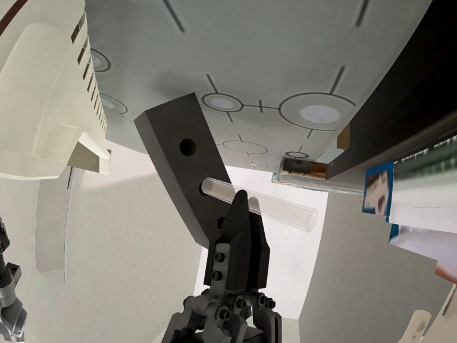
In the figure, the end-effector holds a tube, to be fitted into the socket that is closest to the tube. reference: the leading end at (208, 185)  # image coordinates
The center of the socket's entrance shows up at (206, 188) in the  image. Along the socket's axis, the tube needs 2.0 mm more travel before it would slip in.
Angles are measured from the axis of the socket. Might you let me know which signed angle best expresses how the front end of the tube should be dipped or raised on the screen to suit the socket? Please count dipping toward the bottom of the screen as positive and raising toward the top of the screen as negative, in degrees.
+7°
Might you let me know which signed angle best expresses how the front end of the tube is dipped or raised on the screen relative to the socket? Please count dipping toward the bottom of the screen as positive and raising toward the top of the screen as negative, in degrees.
-7°
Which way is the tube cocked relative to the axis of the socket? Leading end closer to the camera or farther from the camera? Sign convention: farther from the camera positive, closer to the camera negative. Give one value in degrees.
-5
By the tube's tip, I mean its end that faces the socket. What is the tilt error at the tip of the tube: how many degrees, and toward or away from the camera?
5° toward the camera
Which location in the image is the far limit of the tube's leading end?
(214, 186)
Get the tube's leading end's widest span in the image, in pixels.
16 px
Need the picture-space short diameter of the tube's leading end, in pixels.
12 px
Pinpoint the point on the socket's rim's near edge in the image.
(199, 186)
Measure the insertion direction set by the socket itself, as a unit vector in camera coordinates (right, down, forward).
[-0.64, -0.03, 0.77]
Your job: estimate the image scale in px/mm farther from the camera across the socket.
1.0
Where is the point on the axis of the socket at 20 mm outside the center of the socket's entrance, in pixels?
(221, 190)
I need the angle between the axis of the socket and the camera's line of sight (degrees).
34°
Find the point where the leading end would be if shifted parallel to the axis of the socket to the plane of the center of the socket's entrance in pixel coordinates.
(206, 185)
